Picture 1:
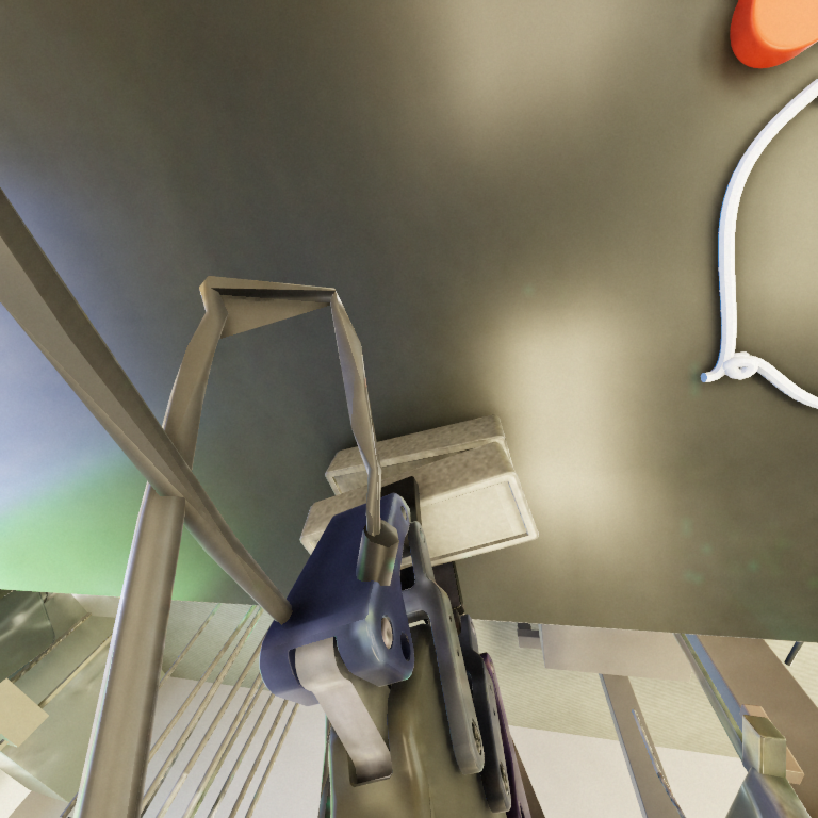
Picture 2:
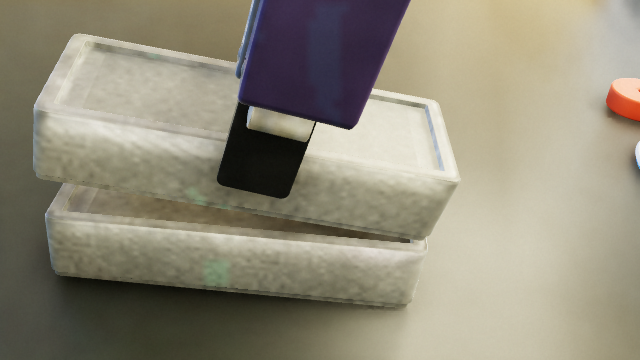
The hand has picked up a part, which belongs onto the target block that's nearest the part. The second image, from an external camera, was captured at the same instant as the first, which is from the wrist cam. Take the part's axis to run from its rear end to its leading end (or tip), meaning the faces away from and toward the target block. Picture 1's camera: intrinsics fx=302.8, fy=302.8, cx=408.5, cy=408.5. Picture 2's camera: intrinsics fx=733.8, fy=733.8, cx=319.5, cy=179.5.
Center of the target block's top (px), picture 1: (416, 486)
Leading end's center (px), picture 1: (413, 500)
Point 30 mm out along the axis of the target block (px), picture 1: (407, 518)
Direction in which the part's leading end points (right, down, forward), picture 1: [0.05, -0.41, 0.91]
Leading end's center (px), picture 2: (242, 170)
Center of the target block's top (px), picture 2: (245, 193)
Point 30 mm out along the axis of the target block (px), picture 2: (248, 118)
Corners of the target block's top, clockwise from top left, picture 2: (86, 141), (418, 173), (430, 253), (40, 217)
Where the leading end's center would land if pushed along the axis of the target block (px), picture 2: (241, 197)
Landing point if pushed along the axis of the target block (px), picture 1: (416, 489)
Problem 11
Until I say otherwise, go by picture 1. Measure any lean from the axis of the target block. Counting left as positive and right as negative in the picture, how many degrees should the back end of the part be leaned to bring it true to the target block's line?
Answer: 8°
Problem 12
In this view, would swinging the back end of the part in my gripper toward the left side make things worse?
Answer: No
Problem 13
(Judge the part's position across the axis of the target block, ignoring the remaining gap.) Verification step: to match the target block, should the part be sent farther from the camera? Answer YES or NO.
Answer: NO
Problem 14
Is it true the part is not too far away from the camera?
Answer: No
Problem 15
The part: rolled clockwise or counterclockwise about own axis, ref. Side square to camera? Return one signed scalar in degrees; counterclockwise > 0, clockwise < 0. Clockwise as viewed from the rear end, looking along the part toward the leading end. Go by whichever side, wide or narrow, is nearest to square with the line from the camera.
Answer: 26
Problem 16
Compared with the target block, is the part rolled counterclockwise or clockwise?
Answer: Counterclockwise
